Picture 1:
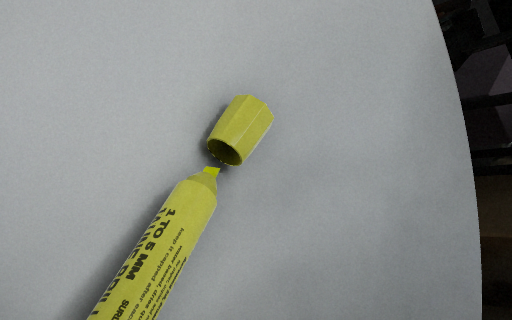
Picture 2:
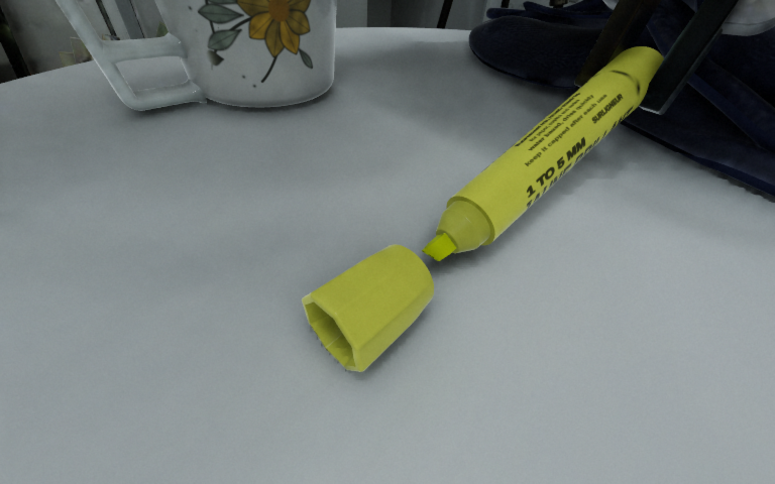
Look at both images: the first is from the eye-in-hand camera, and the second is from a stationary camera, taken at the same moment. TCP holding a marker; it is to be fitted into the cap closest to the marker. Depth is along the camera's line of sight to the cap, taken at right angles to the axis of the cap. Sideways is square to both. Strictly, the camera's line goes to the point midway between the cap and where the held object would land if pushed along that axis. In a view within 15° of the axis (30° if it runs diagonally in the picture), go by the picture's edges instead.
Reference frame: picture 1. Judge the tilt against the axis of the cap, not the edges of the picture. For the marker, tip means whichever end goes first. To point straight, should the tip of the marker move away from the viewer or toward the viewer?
toward
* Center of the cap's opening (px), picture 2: (407,274)
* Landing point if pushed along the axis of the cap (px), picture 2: (407,271)
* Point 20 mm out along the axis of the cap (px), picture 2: (457,236)
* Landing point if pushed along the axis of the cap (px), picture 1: (225,152)
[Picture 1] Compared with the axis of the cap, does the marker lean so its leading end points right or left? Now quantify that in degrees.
4° left
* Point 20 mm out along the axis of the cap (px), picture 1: (195,192)
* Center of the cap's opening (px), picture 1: (223,152)
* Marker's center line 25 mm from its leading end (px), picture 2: (489,200)
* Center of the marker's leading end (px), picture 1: (215,166)
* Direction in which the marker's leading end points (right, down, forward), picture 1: [0.34, -0.65, 0.67]
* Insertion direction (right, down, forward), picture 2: [-0.70, 0.46, -0.55]
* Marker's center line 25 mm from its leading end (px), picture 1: (186,215)
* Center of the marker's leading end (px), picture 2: (426,256)
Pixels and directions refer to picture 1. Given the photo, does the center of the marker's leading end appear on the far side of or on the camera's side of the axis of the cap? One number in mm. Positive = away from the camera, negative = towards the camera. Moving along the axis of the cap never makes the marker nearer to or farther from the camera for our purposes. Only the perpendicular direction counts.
-0.5
